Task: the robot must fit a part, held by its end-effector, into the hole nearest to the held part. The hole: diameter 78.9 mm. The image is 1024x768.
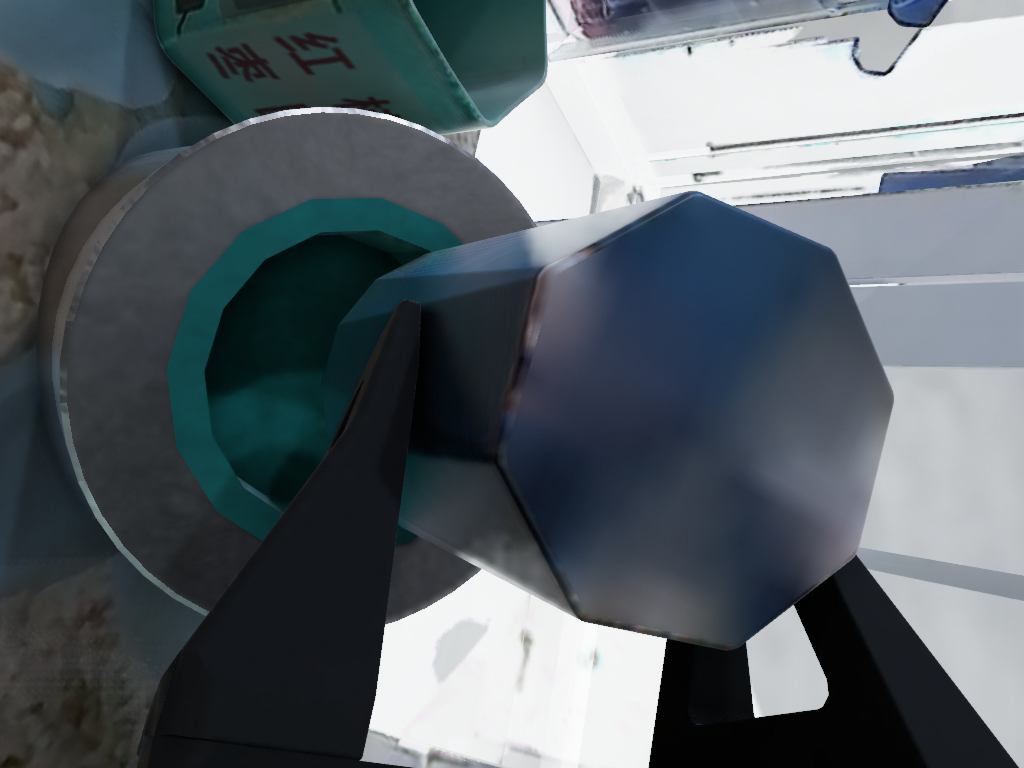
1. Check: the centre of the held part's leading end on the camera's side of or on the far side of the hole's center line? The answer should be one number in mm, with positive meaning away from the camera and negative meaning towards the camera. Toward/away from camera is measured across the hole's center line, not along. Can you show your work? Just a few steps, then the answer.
Leading end at [467, 394], hole at [362, 381]
Gap along the axis ≈ 11.4 mm
Pushed straight in, it lands at [448, 389]
Its miss has a component of 84.4 px away from the camera
Scale that way ≈ 3.31 px/mm
Offset = 84.4 / 3.31 = 25.5 mm
Answer: +25.5
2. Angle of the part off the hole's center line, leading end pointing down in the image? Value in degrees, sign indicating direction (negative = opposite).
+2
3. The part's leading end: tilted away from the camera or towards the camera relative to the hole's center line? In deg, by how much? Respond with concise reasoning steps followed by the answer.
If it were straight, the part would be seen about 30° from end-on
It's seen about 17° from end-on
Its back end leans 30 - 17 = 13° towards the camera, so its leading end points away from the camera
Answer: 13 degrees away
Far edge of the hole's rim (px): [486, 417]
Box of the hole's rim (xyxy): [206, 230, 490, 526]
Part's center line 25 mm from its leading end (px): [497, 398]
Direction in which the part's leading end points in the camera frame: [-0.34, -0.02, 0.94]
